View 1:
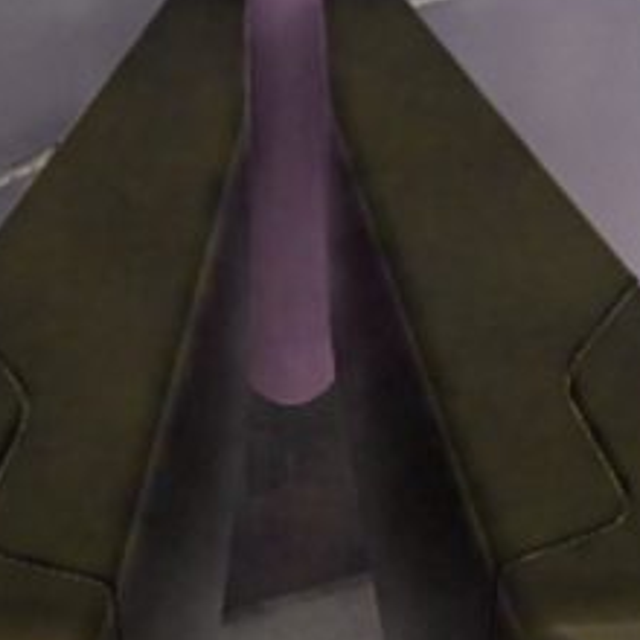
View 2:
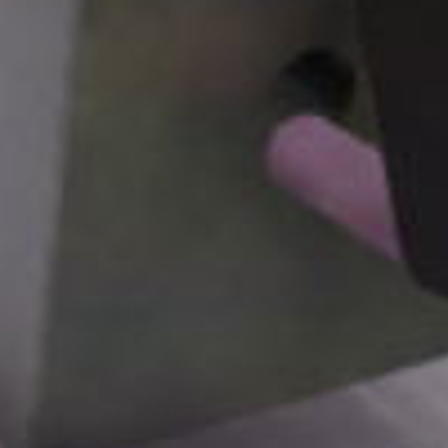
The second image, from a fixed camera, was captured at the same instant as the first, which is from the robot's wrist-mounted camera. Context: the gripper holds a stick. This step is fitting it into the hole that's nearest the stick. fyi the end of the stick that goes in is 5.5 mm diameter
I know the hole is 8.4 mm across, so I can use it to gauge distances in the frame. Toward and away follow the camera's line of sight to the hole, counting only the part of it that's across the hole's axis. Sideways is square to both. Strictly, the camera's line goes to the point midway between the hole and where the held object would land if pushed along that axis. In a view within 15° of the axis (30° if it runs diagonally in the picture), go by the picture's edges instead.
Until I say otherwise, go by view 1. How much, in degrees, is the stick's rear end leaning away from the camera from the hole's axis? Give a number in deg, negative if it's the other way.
-6.9

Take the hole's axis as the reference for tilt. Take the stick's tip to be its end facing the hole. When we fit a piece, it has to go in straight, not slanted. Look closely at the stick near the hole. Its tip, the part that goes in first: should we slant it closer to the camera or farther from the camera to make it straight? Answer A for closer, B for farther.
A
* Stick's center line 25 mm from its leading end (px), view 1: (284, 47)
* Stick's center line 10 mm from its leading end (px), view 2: (380, 200)
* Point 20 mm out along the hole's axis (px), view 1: (215, 186)
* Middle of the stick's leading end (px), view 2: (290, 145)
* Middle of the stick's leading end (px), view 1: (291, 384)
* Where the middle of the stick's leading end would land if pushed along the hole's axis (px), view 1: (293, 441)

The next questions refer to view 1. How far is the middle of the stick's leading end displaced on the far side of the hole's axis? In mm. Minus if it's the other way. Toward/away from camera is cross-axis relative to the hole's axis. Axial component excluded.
2.2

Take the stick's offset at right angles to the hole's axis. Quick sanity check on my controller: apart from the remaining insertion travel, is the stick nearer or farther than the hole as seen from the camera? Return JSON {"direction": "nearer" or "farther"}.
{"direction": "farther"}
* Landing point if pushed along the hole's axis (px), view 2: (256, 116)

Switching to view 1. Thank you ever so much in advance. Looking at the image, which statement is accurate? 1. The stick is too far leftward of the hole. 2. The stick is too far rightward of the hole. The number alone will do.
2
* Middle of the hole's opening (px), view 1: (229, 464)
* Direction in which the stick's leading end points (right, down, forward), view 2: [-0.51, -0.32, 0.80]
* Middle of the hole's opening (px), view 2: (309, 97)
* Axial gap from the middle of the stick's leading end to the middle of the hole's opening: 4.4 mm
